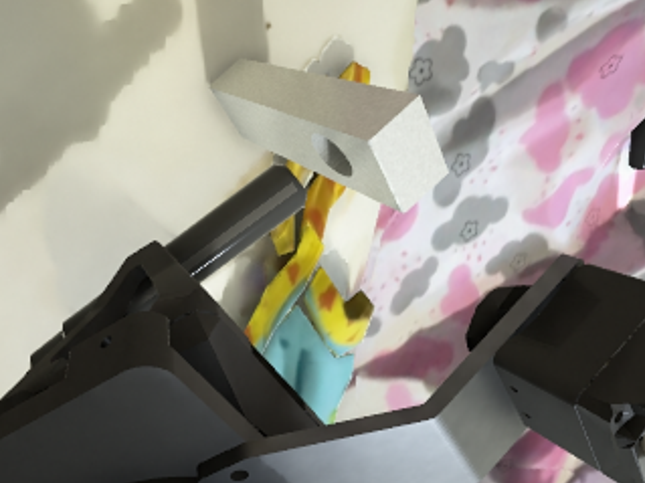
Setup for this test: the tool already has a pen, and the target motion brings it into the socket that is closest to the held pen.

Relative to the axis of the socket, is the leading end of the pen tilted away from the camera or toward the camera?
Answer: toward
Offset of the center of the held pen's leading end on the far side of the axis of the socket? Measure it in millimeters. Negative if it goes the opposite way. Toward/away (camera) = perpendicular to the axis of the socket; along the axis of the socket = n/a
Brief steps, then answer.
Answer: Leading end at [295, 180], socket at [331, 155]
Gap along the axis ≈ 16.3 mm
Pushed straight in, it lands at [328, 150]
Its miss has a component of 1.0 px toward the camera
Scale that way ≈ 0.97 px/mm
Offset = 1.0 / 0.97 = 1.0 mm
So: -1.0
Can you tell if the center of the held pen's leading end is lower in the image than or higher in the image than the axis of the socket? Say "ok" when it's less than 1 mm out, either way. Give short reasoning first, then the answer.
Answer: Leading end at [295, 180], socket at [331, 155]
Gap along the axis ≈ 16.3 mm
Pushed straight in, it lands at [328, 150]
Its miss has a component of 5.9 px up in the image
Scale that way ≈ 2.75 px/mm
Offset = 5.9 / 2.75 = 2.1 mm
So: higher
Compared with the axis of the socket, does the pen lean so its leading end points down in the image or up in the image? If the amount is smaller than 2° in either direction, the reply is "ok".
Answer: down
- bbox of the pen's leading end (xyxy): [281, 162, 309, 198]
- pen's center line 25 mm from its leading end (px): [239, 221]
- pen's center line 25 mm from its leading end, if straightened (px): [244, 226]
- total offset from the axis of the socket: 2.4 mm
